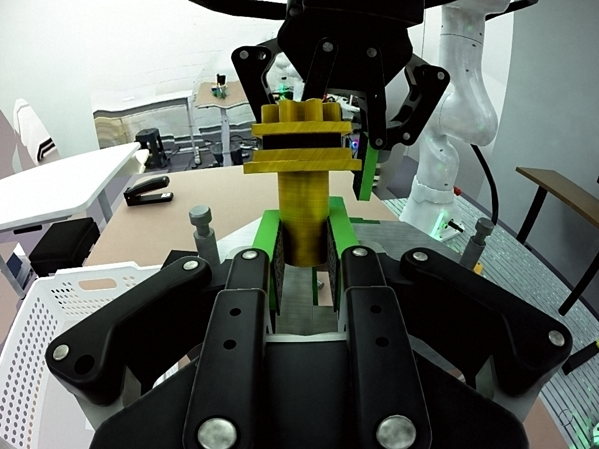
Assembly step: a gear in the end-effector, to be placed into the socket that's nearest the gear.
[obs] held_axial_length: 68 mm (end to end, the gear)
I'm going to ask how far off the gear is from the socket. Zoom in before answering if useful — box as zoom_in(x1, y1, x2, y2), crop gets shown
zoom_in(50, 60, 400, 410)
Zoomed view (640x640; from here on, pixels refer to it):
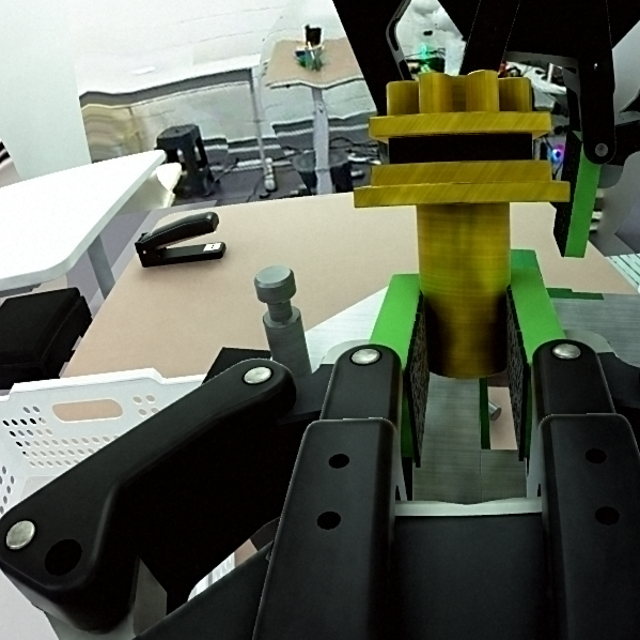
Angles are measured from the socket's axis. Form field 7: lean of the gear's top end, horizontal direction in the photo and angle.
Left, 7°
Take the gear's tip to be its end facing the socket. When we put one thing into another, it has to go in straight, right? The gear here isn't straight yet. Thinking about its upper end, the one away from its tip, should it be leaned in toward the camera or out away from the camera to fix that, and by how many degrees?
In toward the camera, 18 degrees.
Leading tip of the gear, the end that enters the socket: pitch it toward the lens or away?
Away
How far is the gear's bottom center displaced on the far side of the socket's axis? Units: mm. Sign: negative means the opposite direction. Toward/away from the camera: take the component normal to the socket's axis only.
-4.4
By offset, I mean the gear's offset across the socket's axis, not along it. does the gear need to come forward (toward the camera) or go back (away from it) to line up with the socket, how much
back, 4.4 mm
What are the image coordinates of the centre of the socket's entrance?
(544, 397)
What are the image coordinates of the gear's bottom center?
(467, 361)
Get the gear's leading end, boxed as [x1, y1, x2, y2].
[424, 346, 510, 379]
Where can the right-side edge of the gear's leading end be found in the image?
(510, 362)
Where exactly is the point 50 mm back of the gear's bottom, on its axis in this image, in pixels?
(461, 159)
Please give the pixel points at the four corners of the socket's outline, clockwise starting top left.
(477, 353), (593, 356), (621, 447), (480, 448)
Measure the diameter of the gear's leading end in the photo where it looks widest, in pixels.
86 px
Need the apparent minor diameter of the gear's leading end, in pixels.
33 px
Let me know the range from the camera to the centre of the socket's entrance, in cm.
13.3 cm
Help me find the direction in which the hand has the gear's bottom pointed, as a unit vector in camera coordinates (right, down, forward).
[0.03, 0.96, 0.26]
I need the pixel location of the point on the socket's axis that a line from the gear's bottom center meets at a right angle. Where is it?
(552, 361)
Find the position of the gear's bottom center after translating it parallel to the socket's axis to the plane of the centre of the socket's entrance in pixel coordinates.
(464, 398)
